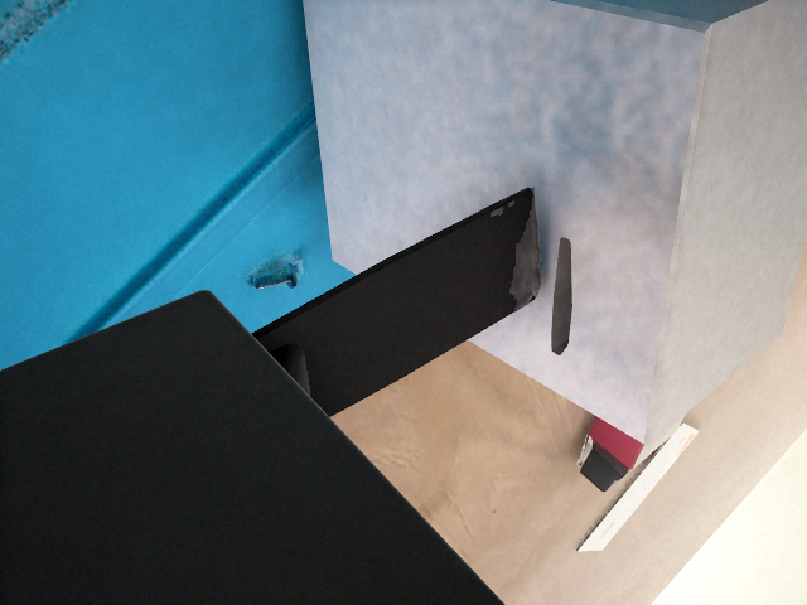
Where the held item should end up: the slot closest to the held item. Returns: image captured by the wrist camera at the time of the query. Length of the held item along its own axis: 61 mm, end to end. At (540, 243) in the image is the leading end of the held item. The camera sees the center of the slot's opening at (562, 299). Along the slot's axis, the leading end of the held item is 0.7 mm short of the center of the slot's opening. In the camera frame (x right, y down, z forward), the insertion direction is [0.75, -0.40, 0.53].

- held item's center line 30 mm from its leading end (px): (319, 365)
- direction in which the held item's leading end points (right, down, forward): [0.76, -0.41, 0.51]
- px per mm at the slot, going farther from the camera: 6.0
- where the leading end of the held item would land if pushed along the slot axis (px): (544, 241)

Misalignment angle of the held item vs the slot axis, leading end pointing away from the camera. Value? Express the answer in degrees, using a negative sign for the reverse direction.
-1.2

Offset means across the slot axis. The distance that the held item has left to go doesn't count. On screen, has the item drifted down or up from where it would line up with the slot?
Up

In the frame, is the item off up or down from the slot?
up
